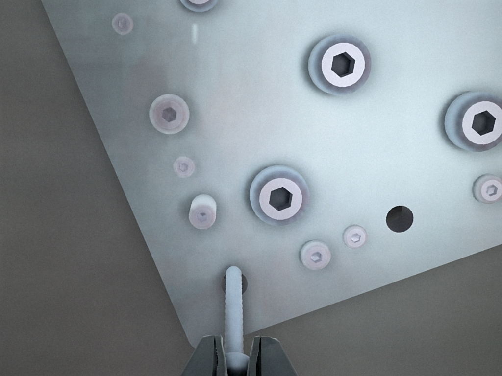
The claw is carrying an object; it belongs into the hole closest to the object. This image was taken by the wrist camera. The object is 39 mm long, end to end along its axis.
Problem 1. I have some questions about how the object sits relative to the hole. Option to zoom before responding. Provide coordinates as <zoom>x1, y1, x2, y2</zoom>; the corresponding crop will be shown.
<zoom>170, 200, 320, 350</zoom>
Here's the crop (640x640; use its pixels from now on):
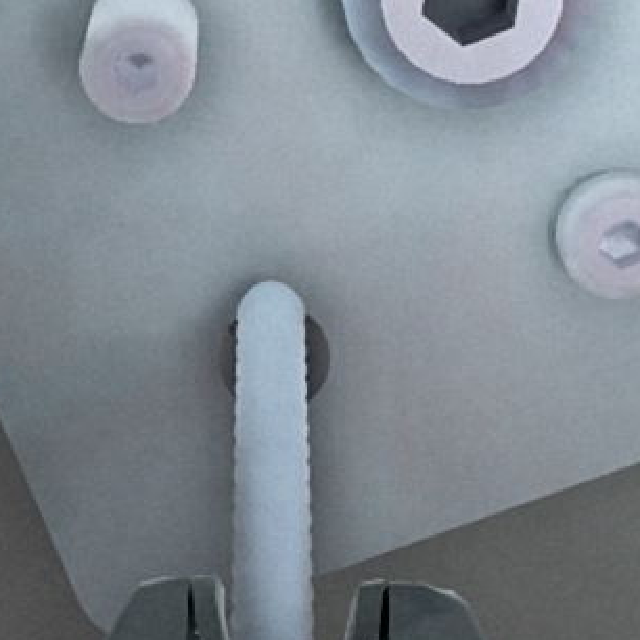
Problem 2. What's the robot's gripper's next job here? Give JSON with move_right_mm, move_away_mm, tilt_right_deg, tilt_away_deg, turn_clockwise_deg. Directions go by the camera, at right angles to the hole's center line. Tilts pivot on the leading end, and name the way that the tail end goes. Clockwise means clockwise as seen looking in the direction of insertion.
{"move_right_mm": 0.1, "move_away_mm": 3.5, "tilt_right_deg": 1, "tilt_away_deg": -9, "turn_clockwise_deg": 0}
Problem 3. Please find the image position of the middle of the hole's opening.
[274, 359]
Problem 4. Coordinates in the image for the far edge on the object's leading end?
[272, 335]
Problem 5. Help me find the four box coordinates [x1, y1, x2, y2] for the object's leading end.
[237, 275, 304, 335]
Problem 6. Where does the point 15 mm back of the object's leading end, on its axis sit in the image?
[271, 461]
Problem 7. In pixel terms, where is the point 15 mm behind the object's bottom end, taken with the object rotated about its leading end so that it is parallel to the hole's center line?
[275, 415]
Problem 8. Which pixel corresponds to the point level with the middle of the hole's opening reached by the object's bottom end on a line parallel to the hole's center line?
[270, 296]
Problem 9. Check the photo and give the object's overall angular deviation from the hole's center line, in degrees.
9
